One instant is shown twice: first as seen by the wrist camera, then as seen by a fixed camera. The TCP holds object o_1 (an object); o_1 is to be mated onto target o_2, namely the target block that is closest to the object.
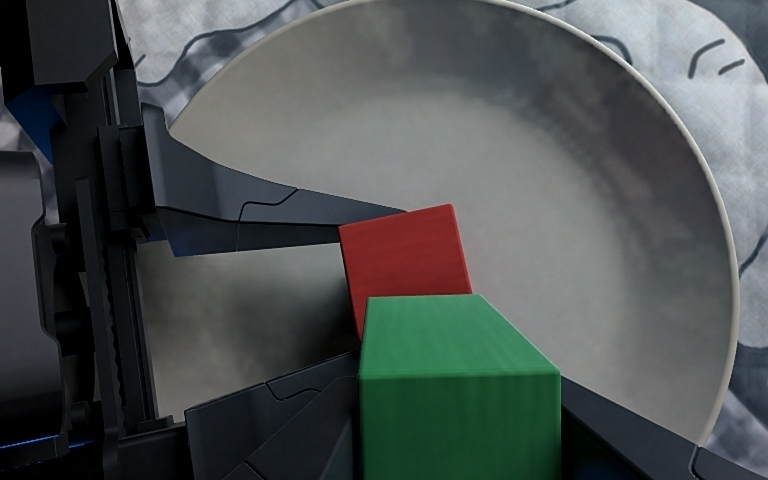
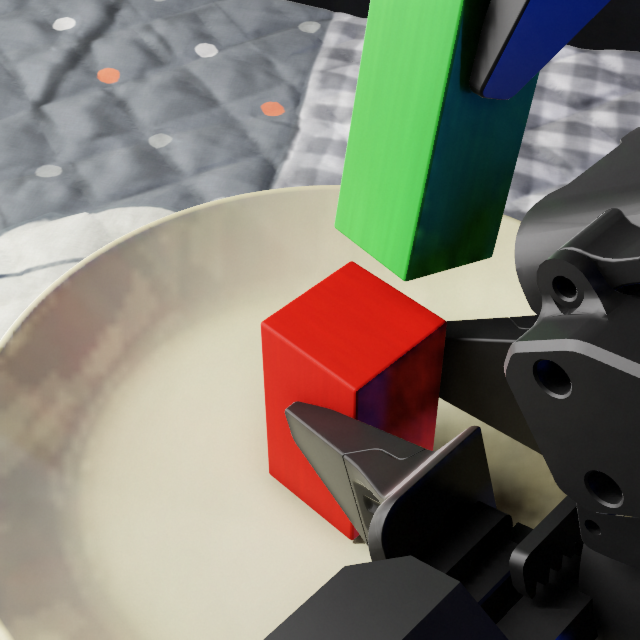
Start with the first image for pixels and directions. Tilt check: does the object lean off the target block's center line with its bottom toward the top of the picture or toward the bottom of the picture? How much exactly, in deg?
Up, 12 degrees
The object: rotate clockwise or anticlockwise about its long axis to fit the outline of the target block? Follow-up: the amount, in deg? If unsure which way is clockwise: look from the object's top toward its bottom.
Anticlockwise, 10 degrees
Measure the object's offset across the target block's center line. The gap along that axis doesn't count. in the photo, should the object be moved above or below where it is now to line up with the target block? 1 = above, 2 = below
1
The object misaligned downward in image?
Yes
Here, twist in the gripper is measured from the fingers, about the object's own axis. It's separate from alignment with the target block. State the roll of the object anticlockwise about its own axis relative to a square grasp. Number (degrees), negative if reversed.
-1
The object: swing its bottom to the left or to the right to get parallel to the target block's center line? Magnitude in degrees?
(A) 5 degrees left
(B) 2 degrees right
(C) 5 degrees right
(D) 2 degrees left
C
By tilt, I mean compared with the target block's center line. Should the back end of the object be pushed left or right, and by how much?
Left, 5°
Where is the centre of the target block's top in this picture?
x=405, y=272
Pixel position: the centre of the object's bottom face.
x=425, y=352
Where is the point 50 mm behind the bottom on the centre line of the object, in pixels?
x=447, y=426
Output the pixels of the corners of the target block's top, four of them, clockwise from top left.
x=335, y=225, x=452, y=201, x=479, y=320, x=357, y=345
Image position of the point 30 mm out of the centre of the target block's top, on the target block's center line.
x=398, y=258
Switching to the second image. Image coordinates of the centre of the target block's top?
x=353, y=320
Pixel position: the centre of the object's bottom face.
x=412, y=243
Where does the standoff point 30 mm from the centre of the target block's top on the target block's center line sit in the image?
x=358, y=222
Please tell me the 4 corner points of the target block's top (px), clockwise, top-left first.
x=257, y=320, x=351, y=257, x=449, y=320, x=356, y=392
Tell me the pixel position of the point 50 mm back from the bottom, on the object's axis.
x=454, y=42
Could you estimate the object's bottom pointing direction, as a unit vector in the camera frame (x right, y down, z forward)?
[-0.13, 0.83, 0.54]
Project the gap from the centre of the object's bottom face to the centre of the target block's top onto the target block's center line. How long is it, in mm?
10.7 mm
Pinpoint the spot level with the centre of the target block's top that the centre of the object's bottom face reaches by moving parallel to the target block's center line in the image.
x=409, y=275
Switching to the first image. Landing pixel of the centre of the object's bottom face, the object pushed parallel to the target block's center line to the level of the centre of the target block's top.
x=426, y=351
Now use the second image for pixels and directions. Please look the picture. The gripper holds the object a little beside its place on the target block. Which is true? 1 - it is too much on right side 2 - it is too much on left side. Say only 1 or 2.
1
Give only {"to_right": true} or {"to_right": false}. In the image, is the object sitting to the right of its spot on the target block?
{"to_right": true}
